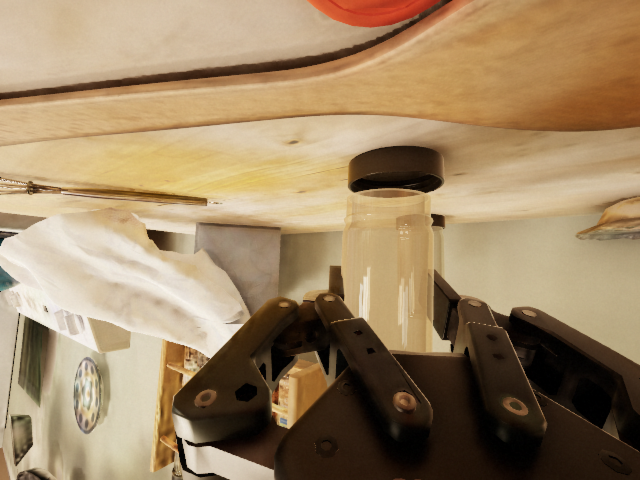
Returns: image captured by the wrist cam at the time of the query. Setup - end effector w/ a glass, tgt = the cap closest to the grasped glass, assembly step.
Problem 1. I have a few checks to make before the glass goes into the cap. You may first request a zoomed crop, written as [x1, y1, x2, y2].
[280, 150, 540, 410]
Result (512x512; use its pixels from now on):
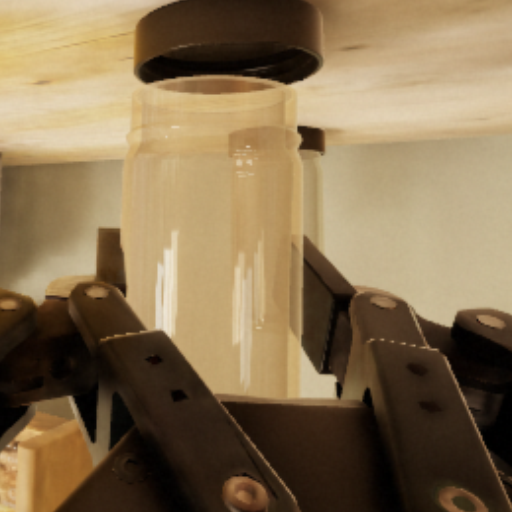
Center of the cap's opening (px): [224, 72]
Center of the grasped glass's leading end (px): [211, 97]
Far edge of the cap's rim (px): [223, 93]
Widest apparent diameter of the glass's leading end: 165 px
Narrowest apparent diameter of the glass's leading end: 39 px
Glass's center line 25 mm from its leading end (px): [209, 186]
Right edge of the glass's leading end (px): [296, 96]
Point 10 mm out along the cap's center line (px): [224, 108]
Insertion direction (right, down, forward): [0.02, -1.00, 0.10]
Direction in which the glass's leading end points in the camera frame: [0.05, -0.99, 0.09]
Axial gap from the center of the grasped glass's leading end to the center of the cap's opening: 5.9 mm
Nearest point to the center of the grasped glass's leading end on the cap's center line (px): [224, 93]
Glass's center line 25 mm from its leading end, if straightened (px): [211, 186]
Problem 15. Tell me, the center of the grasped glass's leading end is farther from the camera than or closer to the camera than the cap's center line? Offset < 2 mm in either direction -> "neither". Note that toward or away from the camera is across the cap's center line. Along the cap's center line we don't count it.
Farther
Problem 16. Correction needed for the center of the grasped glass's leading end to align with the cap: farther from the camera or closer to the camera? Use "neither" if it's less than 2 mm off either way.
Closer
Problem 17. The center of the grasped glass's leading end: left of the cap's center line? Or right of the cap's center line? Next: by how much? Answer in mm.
3.5 mm left
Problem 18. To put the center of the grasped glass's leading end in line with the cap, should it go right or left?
Right
